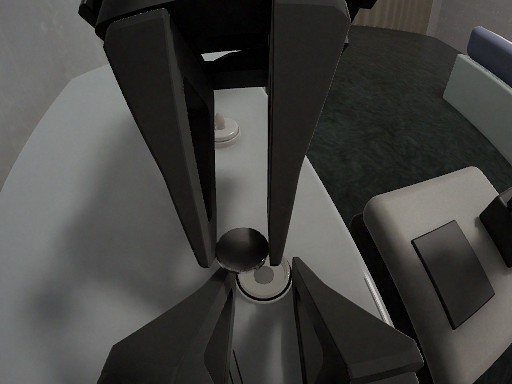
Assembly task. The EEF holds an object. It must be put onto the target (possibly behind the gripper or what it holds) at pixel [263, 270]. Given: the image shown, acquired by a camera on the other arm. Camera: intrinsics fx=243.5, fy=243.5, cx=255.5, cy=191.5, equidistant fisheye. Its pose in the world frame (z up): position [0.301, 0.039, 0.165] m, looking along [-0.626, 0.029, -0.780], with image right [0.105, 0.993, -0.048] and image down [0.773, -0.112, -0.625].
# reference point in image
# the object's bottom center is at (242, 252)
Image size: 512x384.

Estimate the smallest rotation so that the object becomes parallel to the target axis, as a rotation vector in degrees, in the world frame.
[1, 8, 0]
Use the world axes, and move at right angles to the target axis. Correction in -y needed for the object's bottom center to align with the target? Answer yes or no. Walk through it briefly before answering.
Move right ≈ 7.7 mm, along [-0.03, 1.00, 0.00]
Move away from the camera ≈ 1.4 mm, along [-1.00, -0.03, 0.00]
y: 7.7 × 1.0 + 1.4 × -0.03 = 7.7 mm
=> No
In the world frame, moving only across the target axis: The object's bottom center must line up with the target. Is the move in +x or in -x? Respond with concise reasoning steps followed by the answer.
Move right ≈ 7.7 mm, along [-0.03, 1.00, 0.00]
Move away from the camera ≈ 1.4 mm, along [-1.00, -0.03, 0.00]
x: 7.7 × -0.03 + 1.4 × -1.0 = -1.6 mm
=> -x
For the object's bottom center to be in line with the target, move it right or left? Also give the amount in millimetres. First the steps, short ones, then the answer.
Bottom at (242, 252), target at (263, 270)
Gap along the axis ≈ 27.1 mm
Pushed straight on, it lands at (248, 275)
Its miss has a component of 16.2 px left
Scale that way ≈ 2.1 px/mm
Offset = 16.2 / 2.1 = 7.7 mm
=> 7.7 mm right
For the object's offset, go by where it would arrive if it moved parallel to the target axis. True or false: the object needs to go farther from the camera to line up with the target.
True
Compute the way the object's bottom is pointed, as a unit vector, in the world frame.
[0.13, -0.01, -0.99]
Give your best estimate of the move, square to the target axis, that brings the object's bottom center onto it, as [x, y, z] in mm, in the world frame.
[-1.7, 7.7, 0.0]
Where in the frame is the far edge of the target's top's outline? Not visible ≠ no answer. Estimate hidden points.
(259, 247)
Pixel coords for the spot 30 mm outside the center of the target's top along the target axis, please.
(262, 242)
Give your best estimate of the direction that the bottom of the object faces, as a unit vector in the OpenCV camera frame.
[0.05, 0.72, 0.69]
